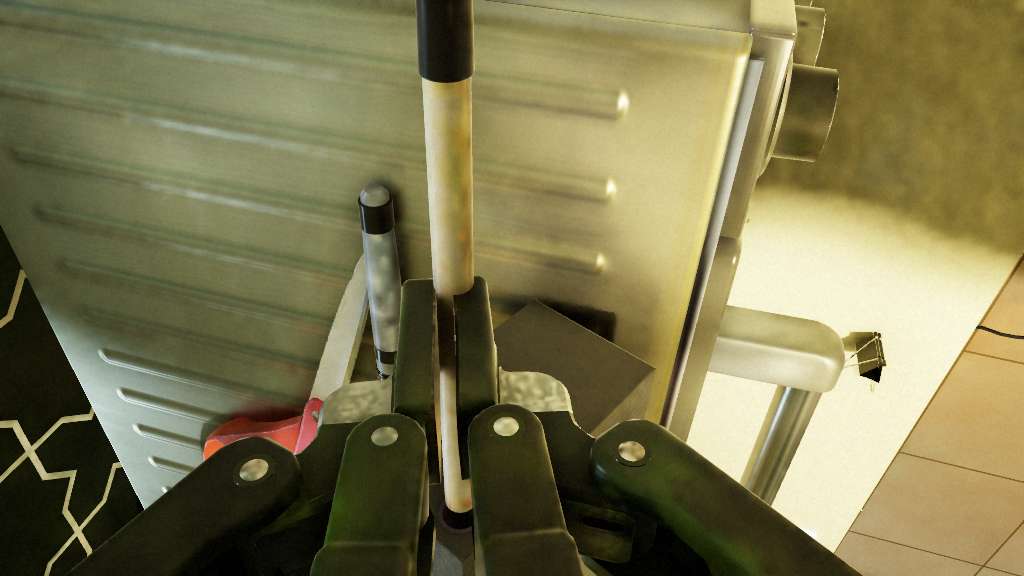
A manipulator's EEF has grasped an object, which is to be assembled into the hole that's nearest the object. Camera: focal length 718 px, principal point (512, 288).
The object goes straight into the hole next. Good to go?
Yes. It's lined up and straight, so push it straight in.
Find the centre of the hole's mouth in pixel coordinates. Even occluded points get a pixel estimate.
(460, 513)
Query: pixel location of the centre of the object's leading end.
(460, 500)
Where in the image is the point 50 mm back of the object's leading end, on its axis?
(456, 358)
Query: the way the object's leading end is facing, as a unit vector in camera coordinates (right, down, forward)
[-0.02, 0.79, 0.61]
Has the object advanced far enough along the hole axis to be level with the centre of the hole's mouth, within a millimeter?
no
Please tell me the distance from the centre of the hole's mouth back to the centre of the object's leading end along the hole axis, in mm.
6.4 mm
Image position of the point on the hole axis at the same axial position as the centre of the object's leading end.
(460, 499)
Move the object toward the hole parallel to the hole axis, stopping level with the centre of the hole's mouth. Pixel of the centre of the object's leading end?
(460, 514)
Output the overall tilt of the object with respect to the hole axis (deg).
2 deg
